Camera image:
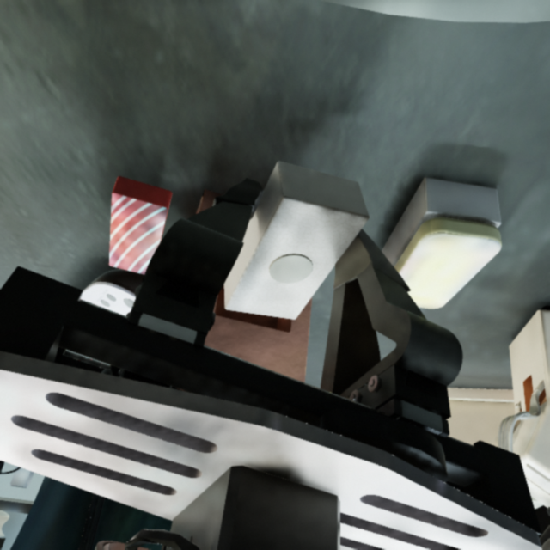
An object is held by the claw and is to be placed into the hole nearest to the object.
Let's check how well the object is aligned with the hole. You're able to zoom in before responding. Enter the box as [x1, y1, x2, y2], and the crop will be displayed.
[120, 140, 380, 400]
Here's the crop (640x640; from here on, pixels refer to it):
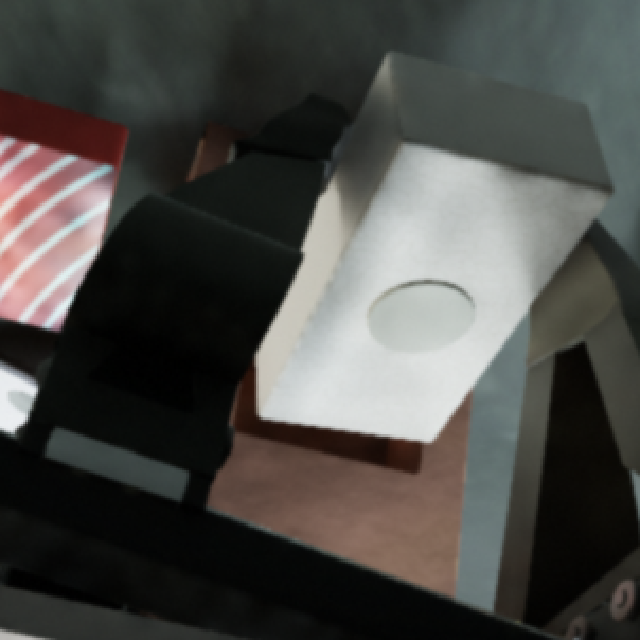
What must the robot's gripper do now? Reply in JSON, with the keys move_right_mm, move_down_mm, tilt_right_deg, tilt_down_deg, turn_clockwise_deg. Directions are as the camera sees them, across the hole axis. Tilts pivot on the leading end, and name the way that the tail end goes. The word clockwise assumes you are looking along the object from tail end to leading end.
{"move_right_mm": 1.4, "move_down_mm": -1.7, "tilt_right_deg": -3, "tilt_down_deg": 14, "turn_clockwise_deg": 7}
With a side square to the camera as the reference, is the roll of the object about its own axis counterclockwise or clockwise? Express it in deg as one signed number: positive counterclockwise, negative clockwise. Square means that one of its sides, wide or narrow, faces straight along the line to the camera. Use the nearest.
+28
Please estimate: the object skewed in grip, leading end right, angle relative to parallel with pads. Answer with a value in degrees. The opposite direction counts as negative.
+4
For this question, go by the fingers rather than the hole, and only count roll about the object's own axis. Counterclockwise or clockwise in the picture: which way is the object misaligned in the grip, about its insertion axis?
counterclockwise
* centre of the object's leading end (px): (342, 388)
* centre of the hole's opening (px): (335, 397)
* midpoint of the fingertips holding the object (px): (447, 170)
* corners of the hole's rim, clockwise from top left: (253, 319), (431, 366), (419, 475), (231, 431)
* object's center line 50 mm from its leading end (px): (444, 216)
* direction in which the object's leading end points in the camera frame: [-0.37, 0.61, 0.70]
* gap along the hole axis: 9.1 mm
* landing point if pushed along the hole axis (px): (329, 404)
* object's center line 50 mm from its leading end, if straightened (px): (435, 275)
